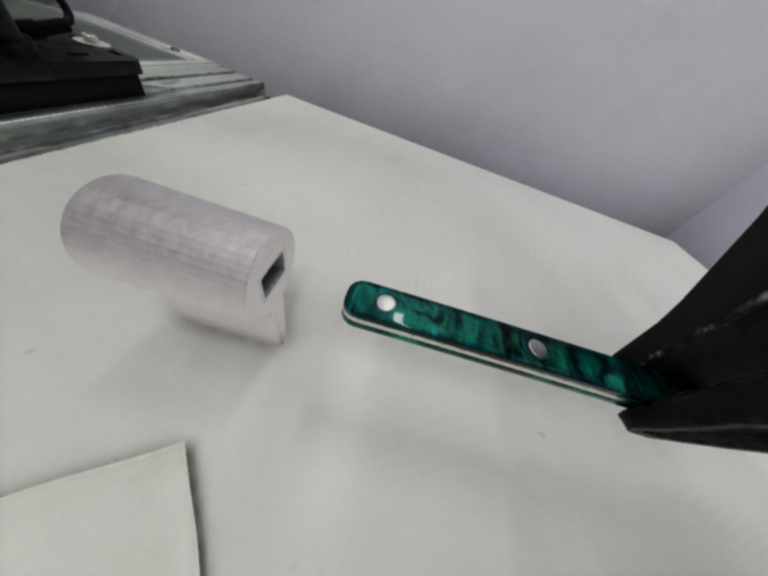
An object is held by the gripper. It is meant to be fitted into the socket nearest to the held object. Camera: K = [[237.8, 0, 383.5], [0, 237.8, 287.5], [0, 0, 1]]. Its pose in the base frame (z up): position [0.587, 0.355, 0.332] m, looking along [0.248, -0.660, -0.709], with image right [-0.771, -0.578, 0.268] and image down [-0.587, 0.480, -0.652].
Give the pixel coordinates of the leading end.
(344, 299)

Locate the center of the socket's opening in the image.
(274, 274)

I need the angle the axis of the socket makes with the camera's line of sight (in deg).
70°

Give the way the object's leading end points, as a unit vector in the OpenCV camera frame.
[-0.95, -0.29, -0.04]

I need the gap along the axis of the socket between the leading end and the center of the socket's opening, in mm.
23 mm

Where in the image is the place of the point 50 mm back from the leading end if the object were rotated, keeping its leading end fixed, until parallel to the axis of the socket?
(498, 348)

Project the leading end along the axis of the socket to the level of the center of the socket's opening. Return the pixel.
(267, 274)

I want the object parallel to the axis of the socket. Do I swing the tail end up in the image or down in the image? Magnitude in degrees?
Down, 1°

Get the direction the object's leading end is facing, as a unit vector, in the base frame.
[0.90, 0.43, -0.04]

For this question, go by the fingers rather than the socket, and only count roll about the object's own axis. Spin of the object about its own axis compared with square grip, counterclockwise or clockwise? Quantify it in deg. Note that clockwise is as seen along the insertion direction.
Counterclockwise, 5°

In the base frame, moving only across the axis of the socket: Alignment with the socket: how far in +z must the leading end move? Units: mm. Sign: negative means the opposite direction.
-4

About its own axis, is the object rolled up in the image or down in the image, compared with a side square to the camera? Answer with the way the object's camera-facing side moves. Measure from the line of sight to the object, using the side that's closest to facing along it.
Up

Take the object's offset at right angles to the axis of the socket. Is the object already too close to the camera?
Yes

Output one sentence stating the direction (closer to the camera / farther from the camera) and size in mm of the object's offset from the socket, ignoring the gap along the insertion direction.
The object is 5 mm closer to the camera.

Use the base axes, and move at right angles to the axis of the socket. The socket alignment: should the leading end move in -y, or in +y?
-y

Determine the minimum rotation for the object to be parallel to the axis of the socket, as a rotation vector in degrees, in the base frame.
[1, -2, 1]

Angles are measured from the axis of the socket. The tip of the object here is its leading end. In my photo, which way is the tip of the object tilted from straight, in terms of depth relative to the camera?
Away from the camera

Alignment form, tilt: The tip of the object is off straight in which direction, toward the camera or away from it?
The tip is off straight by 2° away from the camera.

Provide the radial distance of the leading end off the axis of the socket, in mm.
5 mm
